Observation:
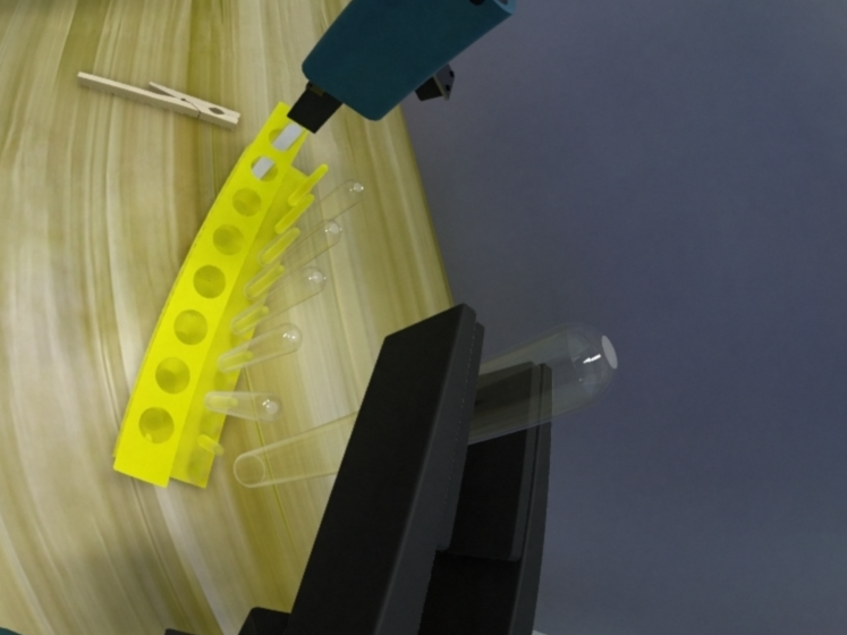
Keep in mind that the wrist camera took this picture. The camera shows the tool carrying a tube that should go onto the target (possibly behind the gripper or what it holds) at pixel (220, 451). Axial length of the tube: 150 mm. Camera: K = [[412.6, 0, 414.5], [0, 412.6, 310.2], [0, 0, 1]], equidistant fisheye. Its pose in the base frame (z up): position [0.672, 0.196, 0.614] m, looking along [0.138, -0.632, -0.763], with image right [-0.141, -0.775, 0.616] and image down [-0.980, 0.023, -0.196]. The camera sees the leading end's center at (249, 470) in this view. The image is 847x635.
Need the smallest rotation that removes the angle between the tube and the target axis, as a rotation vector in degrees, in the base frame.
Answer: [-8, -12, 0]
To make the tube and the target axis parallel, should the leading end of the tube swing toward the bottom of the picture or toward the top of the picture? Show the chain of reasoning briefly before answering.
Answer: Leading end at (249, 470)
50 mm back along its center line: (304, 456)
If it were straight, that would be at (292, 493)
The difference has a component of 35.5 px toward the top of the picture
At about 3.05 px/mm, that's 35.5 / 3.05 = 11.6 mm
Its back end leans asin(11.6 / 50) = 13° that way, so its leading end points toward the bottom of the picture
Answer: Up
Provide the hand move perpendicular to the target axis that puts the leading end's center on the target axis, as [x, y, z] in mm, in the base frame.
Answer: [-2.3, -4.0, 0.0]
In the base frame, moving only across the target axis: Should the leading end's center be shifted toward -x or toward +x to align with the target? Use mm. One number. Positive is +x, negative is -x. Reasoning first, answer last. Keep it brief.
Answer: Move to the right ≈ 4.4 mm, along [-0.18, -0.98, 0.00]
Move toward the bottom of the picture ≈ 1.5 mm, along [-0.98, 0.18, 0.00]
x: 4.4 × -0.18 + 1.5 × -0.98 = -2.3 mm
Answer: -2.3
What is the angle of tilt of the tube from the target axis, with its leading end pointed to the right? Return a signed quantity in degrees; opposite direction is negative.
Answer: -5
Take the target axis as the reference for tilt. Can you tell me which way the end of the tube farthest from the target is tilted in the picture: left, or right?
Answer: Right
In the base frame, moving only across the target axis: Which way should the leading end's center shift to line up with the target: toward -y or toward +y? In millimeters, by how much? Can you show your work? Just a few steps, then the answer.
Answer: Move to the right ≈ 4.4 mm, along [-0.18, -0.98, 0.00]
Move toward the bottom of the picture ≈ 1.5 mm, along [-0.98, 0.18, 0.00]
y: 4.4 × -0.98 + 1.5 × 0.18 = -4.0 mm
Answer: -y, 4.0 mm
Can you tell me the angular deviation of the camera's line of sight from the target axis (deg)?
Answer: 13°
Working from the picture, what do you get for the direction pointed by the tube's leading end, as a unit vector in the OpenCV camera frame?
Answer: [-0.67, 0.40, 0.62]
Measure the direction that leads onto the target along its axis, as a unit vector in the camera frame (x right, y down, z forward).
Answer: [-0.62, 0.20, 0.76]
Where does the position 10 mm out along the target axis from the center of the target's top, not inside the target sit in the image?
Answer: (223, 453)
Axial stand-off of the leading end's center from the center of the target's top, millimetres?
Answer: Unclear when looking along the axis: roughly 70 to 97 mm. A side view would help.
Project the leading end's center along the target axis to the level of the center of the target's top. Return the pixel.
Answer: (213, 448)
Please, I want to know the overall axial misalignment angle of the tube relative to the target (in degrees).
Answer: 15°
